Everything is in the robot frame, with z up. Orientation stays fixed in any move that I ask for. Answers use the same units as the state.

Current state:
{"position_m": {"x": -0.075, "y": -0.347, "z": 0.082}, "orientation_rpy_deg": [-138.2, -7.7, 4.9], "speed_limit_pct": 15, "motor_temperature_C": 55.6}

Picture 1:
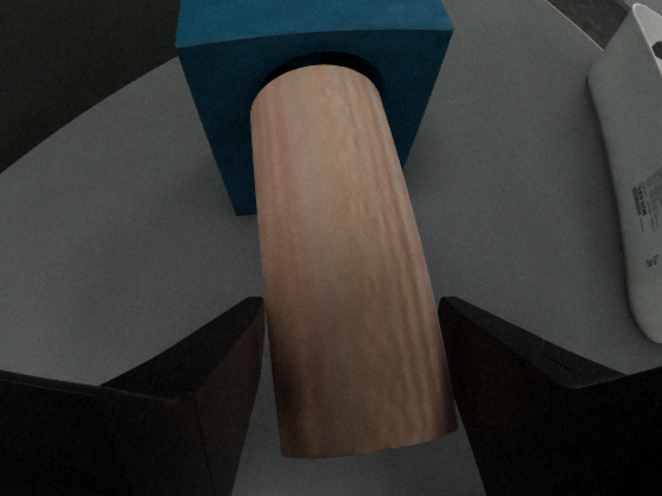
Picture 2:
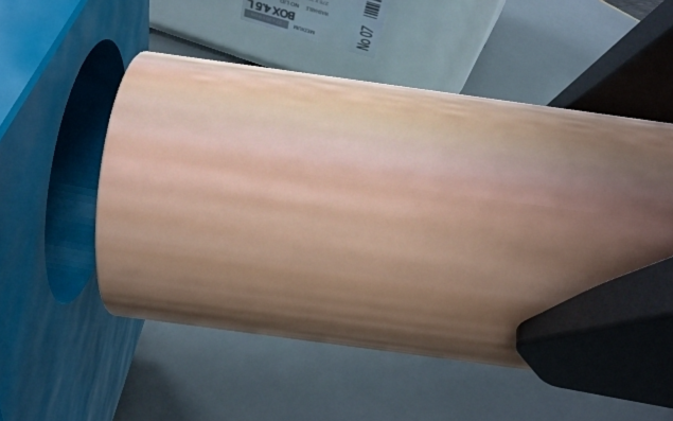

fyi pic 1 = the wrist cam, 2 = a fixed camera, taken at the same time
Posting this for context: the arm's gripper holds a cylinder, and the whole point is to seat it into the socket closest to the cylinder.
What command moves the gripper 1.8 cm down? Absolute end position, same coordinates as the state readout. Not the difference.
{"x": -0.075, "y": -0.347, "z": 0.064}
